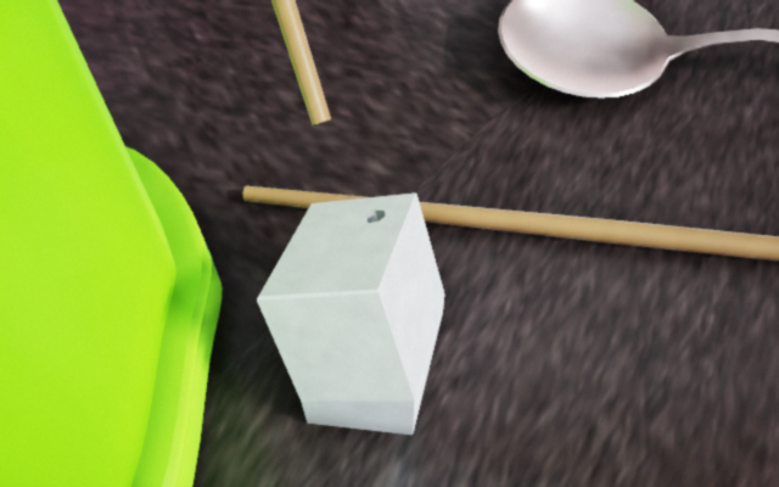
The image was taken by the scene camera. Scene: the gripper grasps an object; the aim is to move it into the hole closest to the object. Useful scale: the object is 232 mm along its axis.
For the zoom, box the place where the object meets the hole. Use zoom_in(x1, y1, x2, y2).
zoom_in(200, 0, 470, 270)
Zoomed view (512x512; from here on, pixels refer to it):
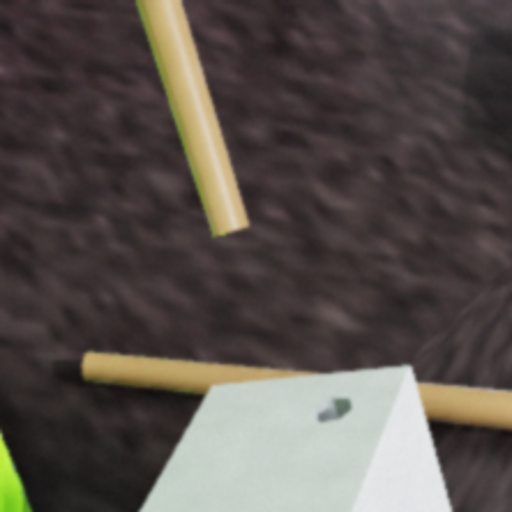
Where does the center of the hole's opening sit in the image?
(331, 409)
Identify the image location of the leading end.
(232, 231)
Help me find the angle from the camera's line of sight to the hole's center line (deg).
60.4°
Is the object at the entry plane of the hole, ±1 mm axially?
no
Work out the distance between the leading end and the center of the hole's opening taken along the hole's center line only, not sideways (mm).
24 mm
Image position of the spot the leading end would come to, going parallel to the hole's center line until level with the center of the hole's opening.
(289, 402)
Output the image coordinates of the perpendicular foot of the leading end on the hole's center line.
(275, 234)
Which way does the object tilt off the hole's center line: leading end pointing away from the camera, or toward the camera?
toward
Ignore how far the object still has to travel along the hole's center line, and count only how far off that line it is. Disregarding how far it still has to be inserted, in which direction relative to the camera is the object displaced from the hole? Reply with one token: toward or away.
away
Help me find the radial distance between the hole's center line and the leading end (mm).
7 mm
